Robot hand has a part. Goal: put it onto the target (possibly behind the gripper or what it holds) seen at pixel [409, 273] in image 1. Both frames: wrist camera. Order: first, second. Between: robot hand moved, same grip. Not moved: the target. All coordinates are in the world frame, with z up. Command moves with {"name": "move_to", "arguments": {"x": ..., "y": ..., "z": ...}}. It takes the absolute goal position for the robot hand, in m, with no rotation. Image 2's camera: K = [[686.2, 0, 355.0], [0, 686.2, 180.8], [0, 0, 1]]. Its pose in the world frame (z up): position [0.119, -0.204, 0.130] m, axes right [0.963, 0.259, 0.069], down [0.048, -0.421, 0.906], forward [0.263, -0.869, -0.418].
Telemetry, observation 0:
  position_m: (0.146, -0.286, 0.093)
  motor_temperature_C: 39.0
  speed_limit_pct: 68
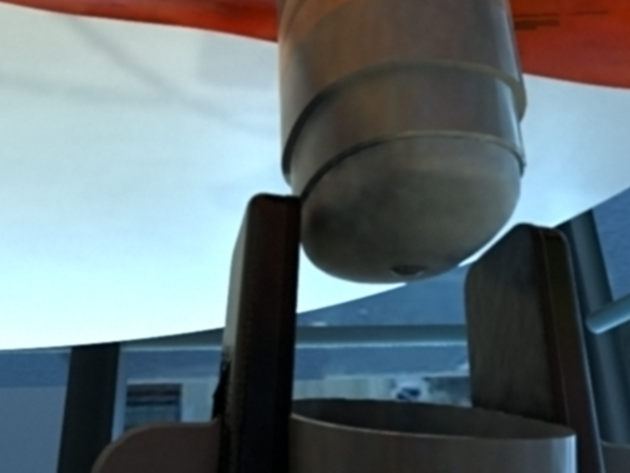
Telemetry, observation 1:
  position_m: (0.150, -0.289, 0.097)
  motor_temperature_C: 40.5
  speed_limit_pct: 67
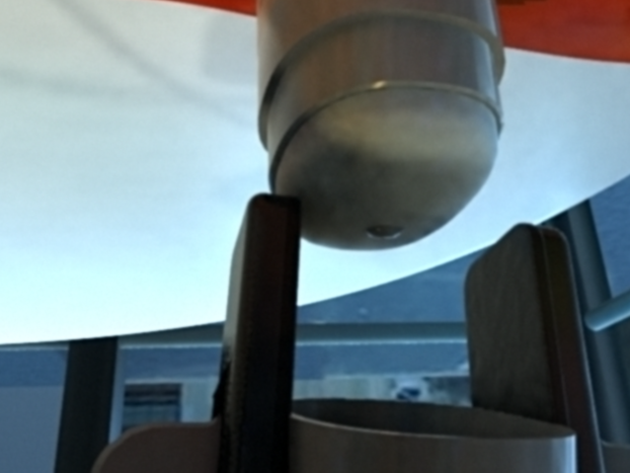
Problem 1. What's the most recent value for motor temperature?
40.5 C
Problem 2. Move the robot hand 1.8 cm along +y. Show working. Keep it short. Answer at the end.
Now at (0.150, -0.289, 0.097)
Move by (0.000, 0.018, 0.000)
x: 0.150 + 0.000 = 0.150
y: -0.289 + 0.018 = -0.271
z: 0.097 + 0.000 = 0.097
Answer: {"name": "move_to", "arguments": {"x": 0.150, "y": -0.271, "z": 0.097}}
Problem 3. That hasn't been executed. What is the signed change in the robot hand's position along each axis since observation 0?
(0.004, -0.003, 0.004)
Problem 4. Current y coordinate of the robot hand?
-0.289
